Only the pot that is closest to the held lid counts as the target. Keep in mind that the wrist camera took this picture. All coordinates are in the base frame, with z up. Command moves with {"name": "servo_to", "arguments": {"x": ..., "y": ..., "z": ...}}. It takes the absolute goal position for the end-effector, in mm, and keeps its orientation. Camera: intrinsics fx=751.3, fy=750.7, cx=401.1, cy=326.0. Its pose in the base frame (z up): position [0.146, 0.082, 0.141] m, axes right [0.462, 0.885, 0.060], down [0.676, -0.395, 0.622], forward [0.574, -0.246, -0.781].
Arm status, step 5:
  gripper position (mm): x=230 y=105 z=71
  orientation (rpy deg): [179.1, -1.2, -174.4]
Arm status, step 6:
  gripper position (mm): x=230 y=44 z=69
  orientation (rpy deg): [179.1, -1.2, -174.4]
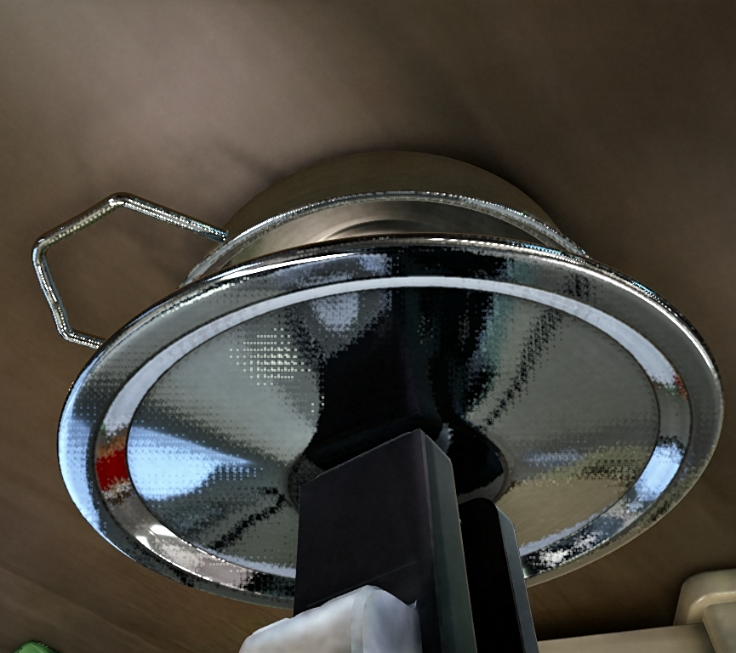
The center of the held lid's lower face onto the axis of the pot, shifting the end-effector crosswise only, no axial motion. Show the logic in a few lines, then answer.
Now at x=230 y=44 z=69
Move by x=17 y=-7 z=0
x: 230 + 17 = 247
y: 44 - 7 = 37
z: 69 + 0 = 69
=> {"name": "servo_to", "arguments": {"x": 247, "y": 37, "z": 69}}
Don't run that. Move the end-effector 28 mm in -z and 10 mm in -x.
{"name": "servo_to", "arguments": {"x": 220, "y": 44, "z": 41}}
